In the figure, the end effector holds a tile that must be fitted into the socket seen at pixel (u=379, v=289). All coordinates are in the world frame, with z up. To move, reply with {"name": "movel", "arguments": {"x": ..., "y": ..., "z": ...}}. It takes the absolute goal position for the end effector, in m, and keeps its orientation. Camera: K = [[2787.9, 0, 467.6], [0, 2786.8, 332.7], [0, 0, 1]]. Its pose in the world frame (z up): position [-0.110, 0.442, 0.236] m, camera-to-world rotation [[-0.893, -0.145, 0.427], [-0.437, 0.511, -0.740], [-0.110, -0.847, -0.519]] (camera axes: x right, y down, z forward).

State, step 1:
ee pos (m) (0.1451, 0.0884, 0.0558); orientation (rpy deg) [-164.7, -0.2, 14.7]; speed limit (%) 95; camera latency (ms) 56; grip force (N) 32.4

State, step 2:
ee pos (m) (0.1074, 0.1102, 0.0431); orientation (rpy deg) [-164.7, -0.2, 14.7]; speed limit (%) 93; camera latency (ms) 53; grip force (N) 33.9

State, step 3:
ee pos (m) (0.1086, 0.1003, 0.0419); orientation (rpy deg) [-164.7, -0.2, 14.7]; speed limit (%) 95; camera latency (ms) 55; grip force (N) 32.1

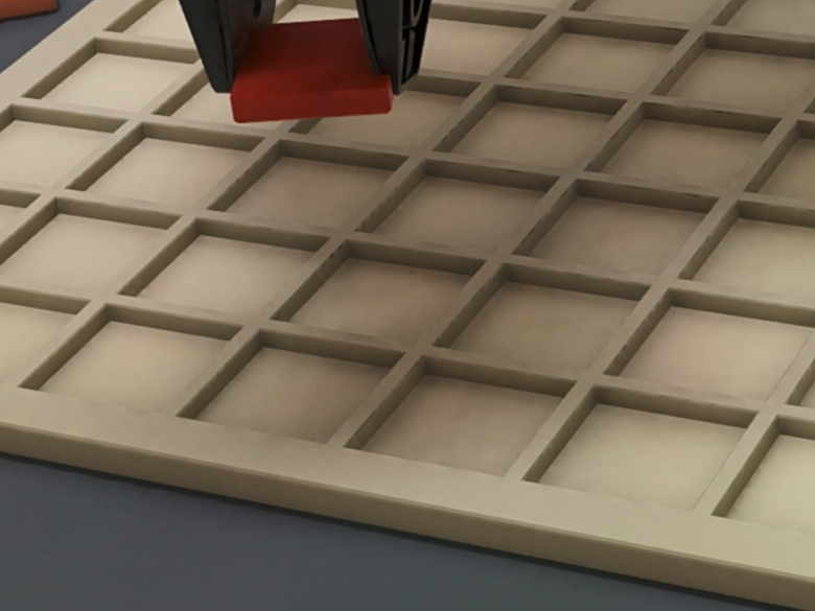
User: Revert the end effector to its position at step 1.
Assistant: {"name": "movel", "arguments": {"x": 0.1451, "y": 0.0884, "z": 0.0558}}

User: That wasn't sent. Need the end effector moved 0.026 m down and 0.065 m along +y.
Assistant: {"name": "movel", "arguments": {"x": 0.1086, "y": 0.1653, "z": 0.0159}}

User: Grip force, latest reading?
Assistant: 32.1 N
